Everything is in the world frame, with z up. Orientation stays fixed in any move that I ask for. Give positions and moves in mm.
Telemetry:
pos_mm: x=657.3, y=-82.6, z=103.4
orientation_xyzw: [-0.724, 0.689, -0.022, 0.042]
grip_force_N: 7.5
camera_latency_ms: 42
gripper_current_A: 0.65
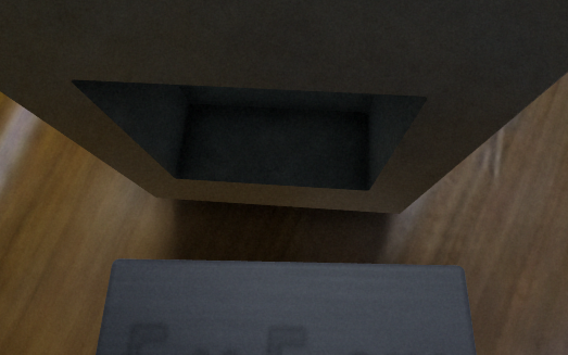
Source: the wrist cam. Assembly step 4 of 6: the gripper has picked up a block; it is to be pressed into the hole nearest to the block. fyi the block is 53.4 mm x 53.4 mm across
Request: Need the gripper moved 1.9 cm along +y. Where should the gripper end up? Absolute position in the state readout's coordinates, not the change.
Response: x=657.3, y=-63.6, z=103.4

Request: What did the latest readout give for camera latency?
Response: 42 ms
